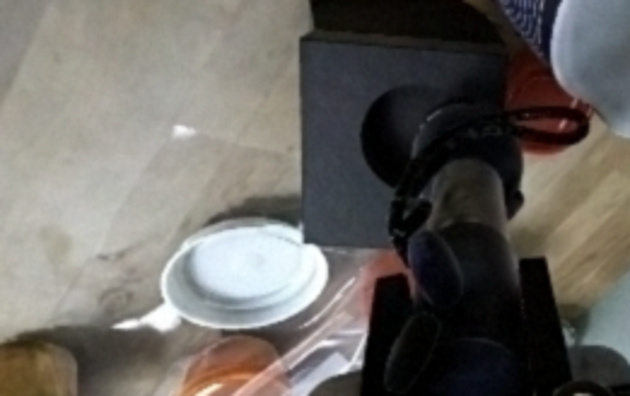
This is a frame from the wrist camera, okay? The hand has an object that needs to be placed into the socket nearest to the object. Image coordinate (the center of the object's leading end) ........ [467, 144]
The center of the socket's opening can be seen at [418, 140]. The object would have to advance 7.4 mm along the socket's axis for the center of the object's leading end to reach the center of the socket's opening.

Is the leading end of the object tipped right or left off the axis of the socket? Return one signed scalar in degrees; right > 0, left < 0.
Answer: -1
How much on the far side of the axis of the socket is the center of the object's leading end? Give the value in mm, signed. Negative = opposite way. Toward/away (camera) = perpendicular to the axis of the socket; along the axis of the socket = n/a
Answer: -3.9
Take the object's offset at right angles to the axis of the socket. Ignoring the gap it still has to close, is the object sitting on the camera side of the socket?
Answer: Yes
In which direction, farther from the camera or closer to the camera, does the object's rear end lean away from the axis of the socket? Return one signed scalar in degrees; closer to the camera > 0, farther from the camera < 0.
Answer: -2
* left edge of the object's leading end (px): [416, 137]
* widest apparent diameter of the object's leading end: 101 px
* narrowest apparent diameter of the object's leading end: 94 px
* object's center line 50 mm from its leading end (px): [468, 195]
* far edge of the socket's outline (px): [411, 193]
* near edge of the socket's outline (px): [425, 84]
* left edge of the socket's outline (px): [360, 132]
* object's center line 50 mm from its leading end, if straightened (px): [466, 189]
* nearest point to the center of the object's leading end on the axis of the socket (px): [416, 146]
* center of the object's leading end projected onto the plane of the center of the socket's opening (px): [467, 139]
